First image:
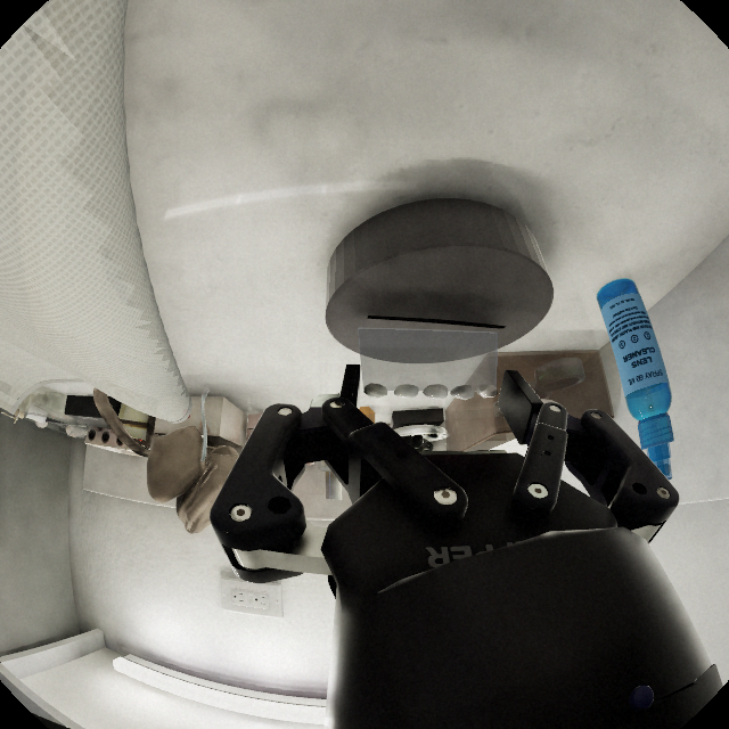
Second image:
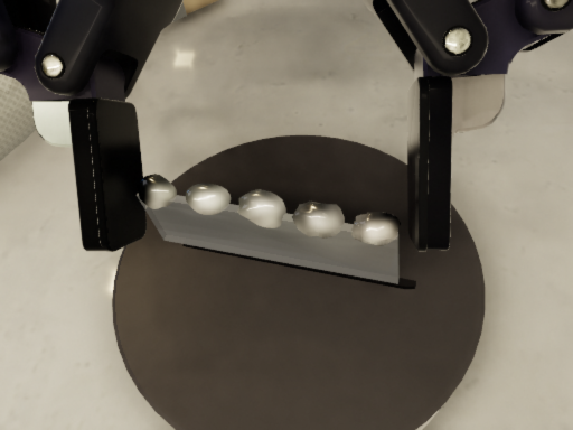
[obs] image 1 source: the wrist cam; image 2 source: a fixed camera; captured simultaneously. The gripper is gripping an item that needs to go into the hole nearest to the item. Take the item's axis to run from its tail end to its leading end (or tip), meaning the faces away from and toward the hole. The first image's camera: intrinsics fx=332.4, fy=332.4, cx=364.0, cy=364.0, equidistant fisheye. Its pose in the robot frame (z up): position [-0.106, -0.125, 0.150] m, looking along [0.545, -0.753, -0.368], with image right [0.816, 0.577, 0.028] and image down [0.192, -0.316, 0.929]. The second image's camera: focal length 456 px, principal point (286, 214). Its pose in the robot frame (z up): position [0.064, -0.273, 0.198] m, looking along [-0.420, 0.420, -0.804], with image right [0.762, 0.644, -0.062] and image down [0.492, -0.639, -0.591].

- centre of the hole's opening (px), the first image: (442, 321)
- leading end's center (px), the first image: (432, 329)
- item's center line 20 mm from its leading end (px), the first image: (435, 368)
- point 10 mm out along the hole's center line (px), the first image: (444, 339)
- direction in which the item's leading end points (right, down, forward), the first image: [-0.02, -0.97, 0.23]
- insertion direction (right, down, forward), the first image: [-0.03, -0.93, 0.37]
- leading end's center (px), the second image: (277, 258)
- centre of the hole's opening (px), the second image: (294, 261)
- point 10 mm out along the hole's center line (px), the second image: (292, 245)
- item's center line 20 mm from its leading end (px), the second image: (270, 230)
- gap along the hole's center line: 3.8 mm
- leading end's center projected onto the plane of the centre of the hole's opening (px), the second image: (277, 264)
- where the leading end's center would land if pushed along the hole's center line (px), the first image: (431, 322)
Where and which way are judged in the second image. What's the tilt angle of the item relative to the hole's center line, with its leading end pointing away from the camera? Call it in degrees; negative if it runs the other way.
8
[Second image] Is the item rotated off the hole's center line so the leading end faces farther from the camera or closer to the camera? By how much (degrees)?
8 degrees farther
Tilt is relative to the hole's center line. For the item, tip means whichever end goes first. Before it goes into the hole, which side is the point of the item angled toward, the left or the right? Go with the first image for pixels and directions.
It's angled toward the right.
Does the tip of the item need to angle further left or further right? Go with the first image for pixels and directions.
Further left
